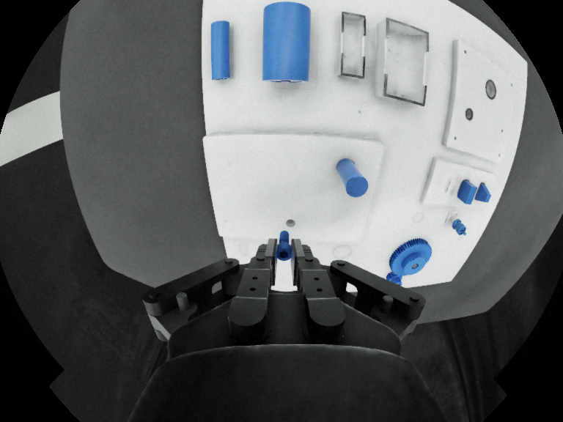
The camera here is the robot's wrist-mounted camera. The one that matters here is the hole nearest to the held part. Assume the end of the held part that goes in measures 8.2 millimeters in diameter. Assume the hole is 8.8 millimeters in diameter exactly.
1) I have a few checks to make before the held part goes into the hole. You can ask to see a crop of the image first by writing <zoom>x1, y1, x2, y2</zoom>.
<zoom>240, 180, 340, 280</zoom>
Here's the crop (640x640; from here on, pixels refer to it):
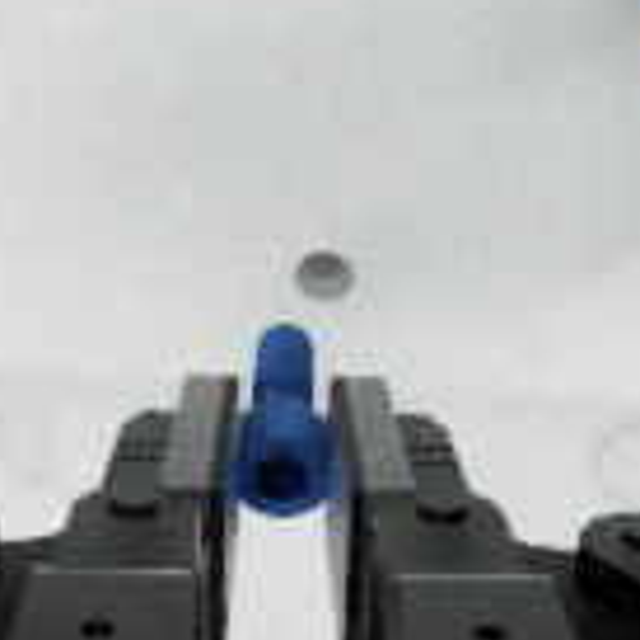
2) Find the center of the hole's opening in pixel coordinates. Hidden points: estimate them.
[325, 277]
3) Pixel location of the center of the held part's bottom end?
[285, 348]
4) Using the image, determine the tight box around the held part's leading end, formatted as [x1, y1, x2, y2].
[255, 323, 314, 372]
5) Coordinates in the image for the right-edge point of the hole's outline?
[354, 279]
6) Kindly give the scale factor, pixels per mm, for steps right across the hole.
6.7
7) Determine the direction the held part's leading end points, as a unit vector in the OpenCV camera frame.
[0.03, -0.45, 0.89]
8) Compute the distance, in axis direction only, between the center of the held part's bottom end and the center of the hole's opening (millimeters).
16.8 mm
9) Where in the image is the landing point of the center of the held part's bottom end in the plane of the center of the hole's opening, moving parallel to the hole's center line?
[290, 276]
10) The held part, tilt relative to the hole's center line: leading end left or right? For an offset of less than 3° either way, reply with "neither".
neither
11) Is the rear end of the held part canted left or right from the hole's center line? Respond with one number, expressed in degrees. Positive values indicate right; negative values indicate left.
2
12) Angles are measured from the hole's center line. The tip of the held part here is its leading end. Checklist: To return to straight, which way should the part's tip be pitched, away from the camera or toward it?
The tip should be pitched 6° toward the camera.
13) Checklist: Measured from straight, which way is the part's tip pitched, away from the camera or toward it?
The tip is pitched 6° away from the camera.
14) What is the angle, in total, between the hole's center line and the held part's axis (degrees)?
6°
